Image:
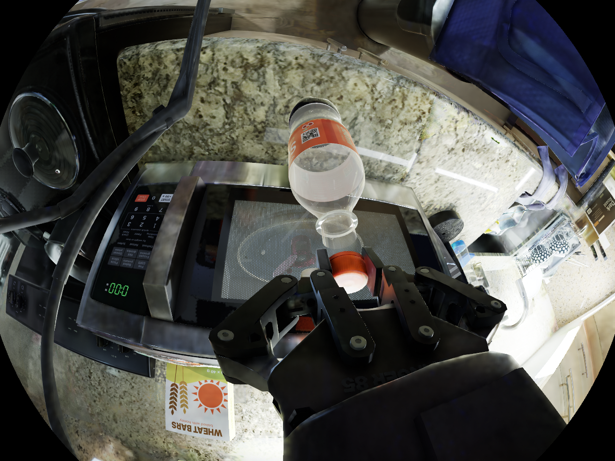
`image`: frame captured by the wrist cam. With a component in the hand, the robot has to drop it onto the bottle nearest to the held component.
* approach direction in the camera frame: [-0.08, -0.80, 0.60]
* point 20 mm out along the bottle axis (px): [341, 247]
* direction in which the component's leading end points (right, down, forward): [-0.01, -0.67, 0.74]
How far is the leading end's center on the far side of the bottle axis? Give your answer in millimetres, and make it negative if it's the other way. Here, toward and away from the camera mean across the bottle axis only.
+9.3
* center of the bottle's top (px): [337, 225]
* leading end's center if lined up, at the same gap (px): [343, 258]
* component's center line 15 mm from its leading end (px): [347, 281]
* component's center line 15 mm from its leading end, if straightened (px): [348, 283]
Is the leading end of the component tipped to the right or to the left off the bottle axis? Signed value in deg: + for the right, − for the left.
+1
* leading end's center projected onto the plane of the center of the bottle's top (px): [338, 232]
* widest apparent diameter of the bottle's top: 43 px
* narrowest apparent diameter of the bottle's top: 26 px
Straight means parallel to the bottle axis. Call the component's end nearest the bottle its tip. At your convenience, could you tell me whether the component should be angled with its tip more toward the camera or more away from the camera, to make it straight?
Toward
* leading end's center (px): [345, 264]
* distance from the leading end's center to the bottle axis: 9.3 mm
